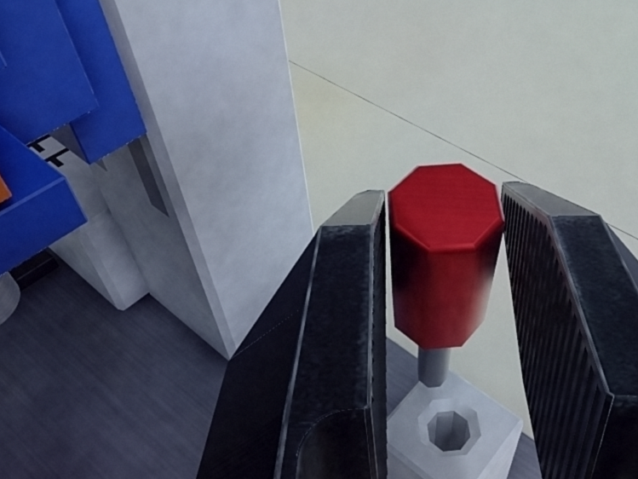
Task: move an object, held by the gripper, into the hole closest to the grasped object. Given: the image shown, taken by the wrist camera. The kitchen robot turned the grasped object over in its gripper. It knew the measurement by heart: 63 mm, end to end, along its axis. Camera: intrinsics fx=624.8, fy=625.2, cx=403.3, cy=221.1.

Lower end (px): [431, 382]
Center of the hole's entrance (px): [449, 426]
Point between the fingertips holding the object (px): [436, 209]
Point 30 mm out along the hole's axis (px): [458, 351]
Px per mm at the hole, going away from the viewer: 4.4
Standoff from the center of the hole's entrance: 7.8 mm
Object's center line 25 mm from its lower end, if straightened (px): [436, 313]
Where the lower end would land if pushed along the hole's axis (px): [430, 400]
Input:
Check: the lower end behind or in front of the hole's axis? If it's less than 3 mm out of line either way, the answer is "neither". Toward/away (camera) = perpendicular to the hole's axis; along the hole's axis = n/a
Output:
Behind
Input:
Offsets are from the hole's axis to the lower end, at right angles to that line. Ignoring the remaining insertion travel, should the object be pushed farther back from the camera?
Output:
No.
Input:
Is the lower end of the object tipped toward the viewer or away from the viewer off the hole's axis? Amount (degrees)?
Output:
Away, 8°
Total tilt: 8°
